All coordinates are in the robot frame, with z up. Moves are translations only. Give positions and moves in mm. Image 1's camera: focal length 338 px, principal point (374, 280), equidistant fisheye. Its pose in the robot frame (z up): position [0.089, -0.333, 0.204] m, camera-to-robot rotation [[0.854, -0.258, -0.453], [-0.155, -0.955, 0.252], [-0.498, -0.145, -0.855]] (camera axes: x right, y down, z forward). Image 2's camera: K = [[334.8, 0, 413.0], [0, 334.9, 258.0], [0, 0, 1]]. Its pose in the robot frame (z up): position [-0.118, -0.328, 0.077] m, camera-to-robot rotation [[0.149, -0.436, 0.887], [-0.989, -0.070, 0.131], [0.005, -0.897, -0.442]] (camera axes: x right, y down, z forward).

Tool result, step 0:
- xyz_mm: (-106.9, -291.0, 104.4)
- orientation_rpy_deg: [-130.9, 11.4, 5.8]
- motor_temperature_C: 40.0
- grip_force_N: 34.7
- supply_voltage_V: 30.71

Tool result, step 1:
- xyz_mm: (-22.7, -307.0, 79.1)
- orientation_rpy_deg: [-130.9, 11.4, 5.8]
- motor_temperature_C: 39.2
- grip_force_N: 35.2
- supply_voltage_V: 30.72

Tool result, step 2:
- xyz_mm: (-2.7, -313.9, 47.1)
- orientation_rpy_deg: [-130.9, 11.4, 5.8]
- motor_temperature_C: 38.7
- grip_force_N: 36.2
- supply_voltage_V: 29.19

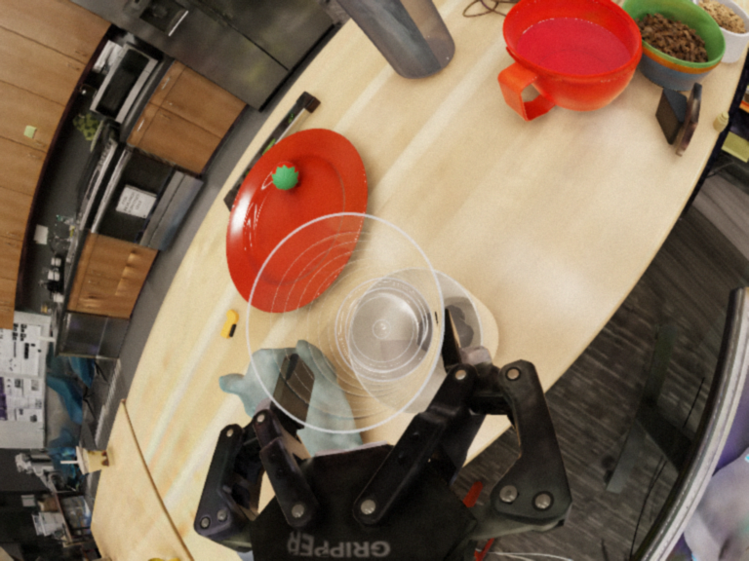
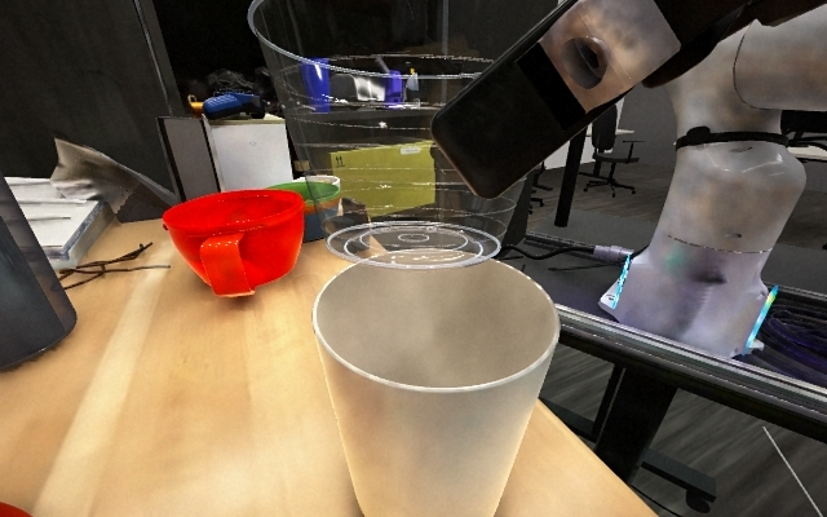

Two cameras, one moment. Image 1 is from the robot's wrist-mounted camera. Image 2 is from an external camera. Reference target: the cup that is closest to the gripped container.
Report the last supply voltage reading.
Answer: 29.19 V

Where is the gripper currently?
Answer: (-2.7, -313.9, 47.1)

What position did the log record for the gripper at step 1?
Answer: (-22.7, -307.0, 79.1)

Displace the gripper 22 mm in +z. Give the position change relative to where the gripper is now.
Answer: (0.0, 0.0, 22.0)
